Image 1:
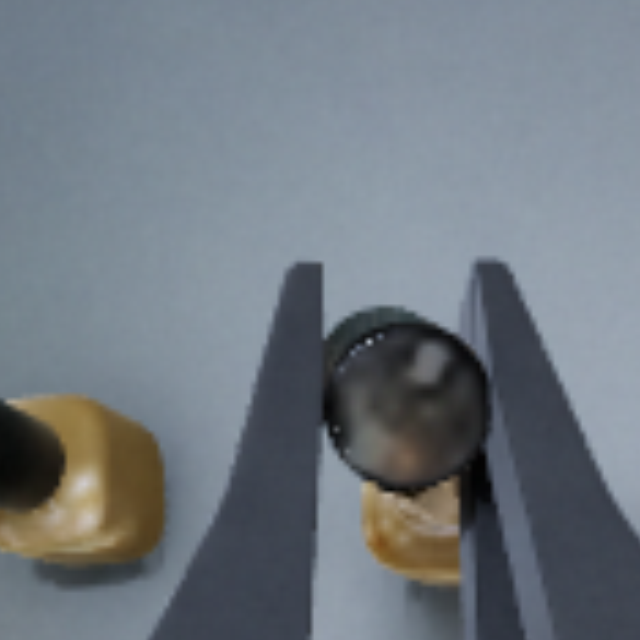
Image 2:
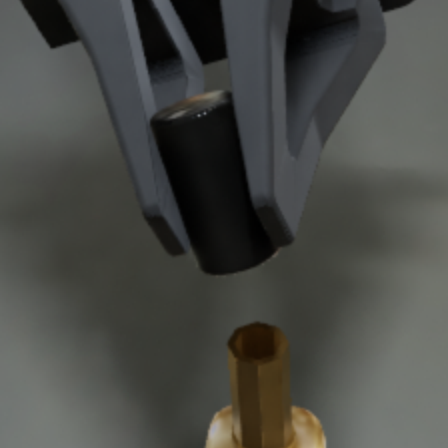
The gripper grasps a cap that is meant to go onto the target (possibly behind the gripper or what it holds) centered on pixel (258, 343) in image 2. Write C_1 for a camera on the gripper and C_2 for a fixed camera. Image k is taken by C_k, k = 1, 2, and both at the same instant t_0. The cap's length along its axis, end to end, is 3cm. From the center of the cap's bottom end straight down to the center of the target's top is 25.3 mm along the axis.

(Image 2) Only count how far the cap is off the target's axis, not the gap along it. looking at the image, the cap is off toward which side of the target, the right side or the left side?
the left side
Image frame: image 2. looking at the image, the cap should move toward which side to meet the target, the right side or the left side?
the right side
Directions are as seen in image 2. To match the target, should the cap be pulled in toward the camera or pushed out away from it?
Pushed out
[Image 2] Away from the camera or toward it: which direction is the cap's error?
Toward the camera.
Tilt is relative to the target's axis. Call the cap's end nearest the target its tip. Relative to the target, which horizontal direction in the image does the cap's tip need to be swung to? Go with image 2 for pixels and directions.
Left
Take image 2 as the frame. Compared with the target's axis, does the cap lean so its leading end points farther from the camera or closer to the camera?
closer
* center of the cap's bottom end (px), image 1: [384, 376]
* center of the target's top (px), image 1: [406, 452]
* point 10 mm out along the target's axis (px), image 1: [391, 437]
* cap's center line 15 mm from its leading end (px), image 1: [396, 390]
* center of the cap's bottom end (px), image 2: [240, 258]
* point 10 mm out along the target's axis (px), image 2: [256, 305]
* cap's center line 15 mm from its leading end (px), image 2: [215, 181]
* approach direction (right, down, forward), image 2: [0.12, 0.81, 0.58]
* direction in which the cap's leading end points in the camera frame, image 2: [0.33, 0.92, 0.23]
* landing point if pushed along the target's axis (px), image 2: [247, 358]
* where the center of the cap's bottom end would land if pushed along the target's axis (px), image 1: [422, 420]
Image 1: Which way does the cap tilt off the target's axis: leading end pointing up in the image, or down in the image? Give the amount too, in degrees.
19° up
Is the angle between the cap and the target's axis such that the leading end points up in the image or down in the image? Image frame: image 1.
up
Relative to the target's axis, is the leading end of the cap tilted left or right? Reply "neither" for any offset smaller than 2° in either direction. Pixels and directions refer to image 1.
left
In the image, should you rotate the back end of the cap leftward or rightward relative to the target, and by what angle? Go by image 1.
Leftward, 15°
